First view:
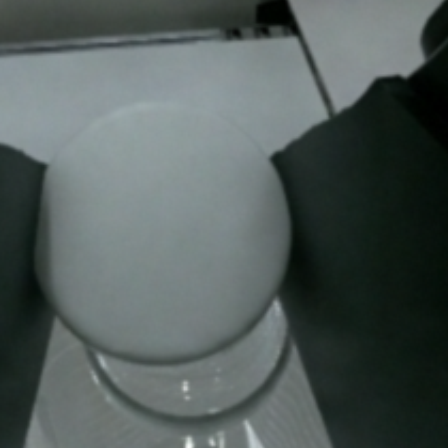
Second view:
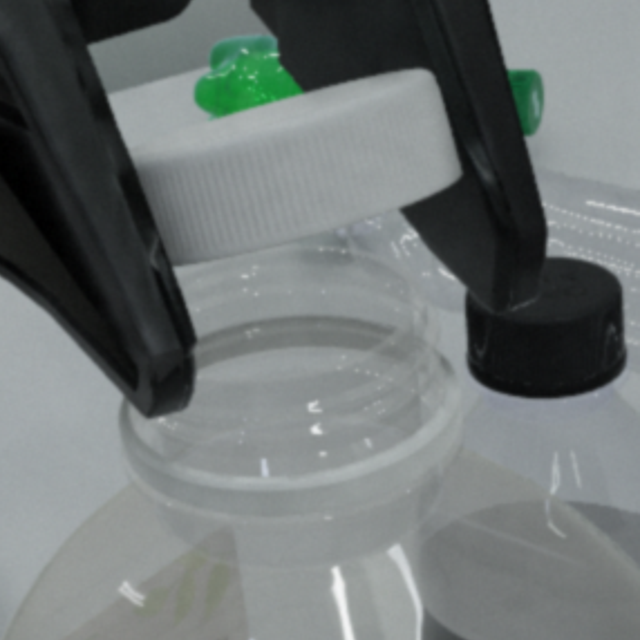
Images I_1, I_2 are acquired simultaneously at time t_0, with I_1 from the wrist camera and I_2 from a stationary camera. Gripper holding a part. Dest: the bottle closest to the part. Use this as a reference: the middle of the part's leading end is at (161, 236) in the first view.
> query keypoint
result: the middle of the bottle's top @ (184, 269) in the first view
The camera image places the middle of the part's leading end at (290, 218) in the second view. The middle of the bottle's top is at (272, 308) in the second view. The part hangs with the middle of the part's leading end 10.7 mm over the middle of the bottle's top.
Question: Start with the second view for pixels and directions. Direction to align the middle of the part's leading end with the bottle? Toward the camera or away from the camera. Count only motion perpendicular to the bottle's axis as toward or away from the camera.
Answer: Toward
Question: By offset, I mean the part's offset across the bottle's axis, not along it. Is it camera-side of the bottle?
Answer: No.
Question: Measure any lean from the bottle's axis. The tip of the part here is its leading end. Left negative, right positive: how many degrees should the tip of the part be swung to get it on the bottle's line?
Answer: -7.9°
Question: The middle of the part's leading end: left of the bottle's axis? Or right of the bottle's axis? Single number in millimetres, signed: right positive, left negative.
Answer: 3.3
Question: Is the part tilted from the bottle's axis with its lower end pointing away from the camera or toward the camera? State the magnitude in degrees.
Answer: Toward, 16.7°
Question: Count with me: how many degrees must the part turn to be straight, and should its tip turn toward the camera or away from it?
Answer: 16.7 degrees, away from the camera.
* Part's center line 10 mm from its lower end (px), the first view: (159, 218)
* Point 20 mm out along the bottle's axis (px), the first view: (180, 200)
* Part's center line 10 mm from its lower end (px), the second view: (267, 135)
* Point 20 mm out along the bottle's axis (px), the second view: (252, 152)
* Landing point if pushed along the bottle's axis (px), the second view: (300, 300)
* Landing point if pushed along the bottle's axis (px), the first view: (164, 271)
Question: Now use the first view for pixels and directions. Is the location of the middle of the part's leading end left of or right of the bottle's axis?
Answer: Left
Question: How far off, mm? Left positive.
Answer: 3.5 mm
